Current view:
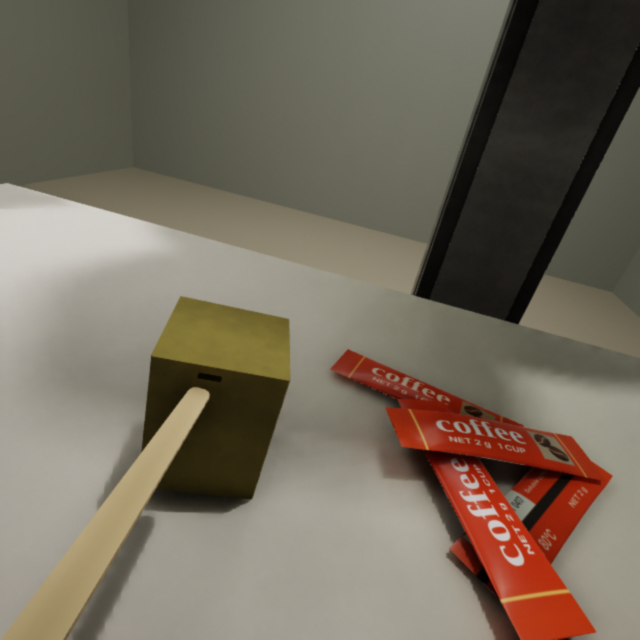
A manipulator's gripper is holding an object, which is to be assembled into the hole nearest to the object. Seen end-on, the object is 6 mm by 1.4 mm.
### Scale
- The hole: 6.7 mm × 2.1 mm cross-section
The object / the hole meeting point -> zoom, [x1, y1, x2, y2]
[110, 320, 260, 470]
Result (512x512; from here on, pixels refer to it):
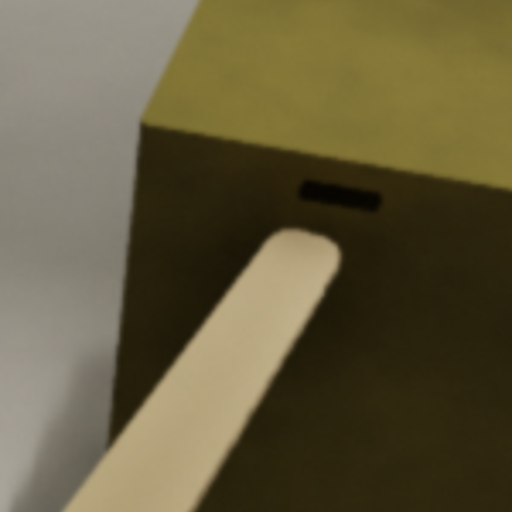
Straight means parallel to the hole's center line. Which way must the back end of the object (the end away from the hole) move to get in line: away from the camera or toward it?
Away from the camera
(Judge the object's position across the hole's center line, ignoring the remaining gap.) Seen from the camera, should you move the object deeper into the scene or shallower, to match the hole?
Shallower
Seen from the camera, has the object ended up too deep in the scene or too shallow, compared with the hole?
Too deep
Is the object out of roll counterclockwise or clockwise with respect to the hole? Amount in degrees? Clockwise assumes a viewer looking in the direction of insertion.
Clockwise, 4 degrees
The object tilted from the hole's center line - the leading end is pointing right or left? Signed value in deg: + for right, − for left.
8
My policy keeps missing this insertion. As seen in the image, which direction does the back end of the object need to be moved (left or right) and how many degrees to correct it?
Right, 8 degrees
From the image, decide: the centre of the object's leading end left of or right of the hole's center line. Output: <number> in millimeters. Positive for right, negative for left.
-1.2
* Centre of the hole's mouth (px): (339, 196)
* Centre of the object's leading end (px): (312, 241)
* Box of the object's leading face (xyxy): [279, 224, 344, 258]
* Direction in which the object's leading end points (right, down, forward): [-0.02, -0.23, 0.97]
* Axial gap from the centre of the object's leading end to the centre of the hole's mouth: 2.2 mm
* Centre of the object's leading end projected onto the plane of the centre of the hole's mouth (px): (316, 224)
